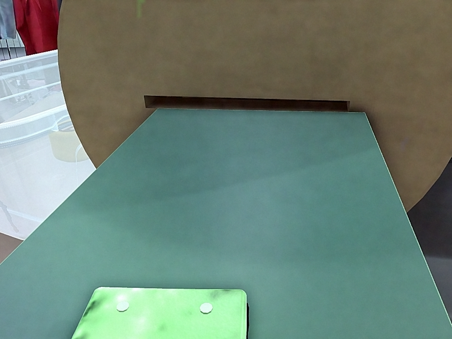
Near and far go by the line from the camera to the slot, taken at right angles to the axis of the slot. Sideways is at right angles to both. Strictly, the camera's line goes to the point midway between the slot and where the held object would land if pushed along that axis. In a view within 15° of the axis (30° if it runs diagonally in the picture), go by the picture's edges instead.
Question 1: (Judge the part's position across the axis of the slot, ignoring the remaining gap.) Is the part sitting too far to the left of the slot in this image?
No
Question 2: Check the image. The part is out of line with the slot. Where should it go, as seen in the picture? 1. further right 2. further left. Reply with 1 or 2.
2
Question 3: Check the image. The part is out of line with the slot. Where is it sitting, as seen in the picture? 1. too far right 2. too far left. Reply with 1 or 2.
1
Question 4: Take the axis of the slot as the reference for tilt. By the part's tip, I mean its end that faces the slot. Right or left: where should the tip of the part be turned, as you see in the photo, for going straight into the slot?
right
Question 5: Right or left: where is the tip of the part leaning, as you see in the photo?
left
